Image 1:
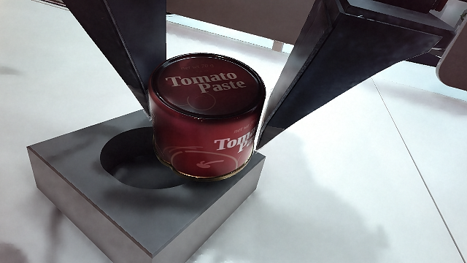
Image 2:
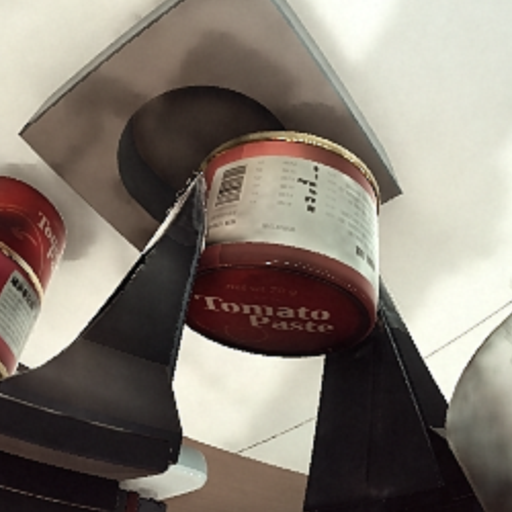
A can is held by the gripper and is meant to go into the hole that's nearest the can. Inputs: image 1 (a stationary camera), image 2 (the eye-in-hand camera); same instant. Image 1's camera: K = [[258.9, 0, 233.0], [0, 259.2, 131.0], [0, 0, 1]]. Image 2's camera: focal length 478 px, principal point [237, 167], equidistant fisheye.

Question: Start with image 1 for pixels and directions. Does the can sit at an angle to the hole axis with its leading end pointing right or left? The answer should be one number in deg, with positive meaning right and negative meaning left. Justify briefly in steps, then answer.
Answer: Leading end at [204, 140]
30 mm back along its center line: [207, 96]
If it were straight, that would be at [212, 89]
The difference has a component of 5.1 px left
At about 2.09 px/mm, that's 5.1 / 2.09 = 2.4 mm
Its rear end leans asin(2.4 / 30) = 5° that way, so its leading end points right
So: 5

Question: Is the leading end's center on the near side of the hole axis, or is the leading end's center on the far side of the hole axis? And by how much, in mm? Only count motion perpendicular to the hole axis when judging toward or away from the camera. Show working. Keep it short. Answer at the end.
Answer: Image 1: leading end at [204, 140], hole at [156, 152]
Image 2: leading end at [286, 199], hole at [205, 168]
Let g be the gap along the axis, d the offset away from image 1's camera, and s the offset to the right in image 1
s ≈ 24.7 mm
In image 1 it looks 7.4 mm out along the axis: 0.8 g + 0.59 d - 0.06 s = 7.4
In image 2 it looks 5.1 mm out along the axis: 0.56 g - 0.83 d + 0.05 s = 5.1
Solving: g = 9.7 mm, d = 1.9 mm
So: Far side, 1.9 mm

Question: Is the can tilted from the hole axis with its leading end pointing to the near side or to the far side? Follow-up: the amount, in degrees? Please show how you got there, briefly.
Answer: If it were straight, the can would be seen about 57° from end-on
It's seen about 43° from end-on
Its rear end leans 57 - 43 = 14° to the near side, so its leading end points to the far side
So: Far side, 14°
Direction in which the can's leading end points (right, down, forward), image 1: [-0.13, 0.70, 0.70]
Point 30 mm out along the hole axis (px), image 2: [194, 233]
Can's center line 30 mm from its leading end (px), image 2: [273, 288]
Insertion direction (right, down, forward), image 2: [0.03, -0.55, 0.83]
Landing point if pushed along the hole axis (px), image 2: [284, 180]
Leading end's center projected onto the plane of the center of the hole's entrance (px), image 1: [202, 154]

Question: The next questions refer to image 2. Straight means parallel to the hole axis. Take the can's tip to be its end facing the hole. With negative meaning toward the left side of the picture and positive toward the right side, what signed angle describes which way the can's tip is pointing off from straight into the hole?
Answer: +8°

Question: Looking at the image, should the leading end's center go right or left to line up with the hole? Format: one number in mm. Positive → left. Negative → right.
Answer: 24.5

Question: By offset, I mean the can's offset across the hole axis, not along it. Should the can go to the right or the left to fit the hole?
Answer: It should go to the left.
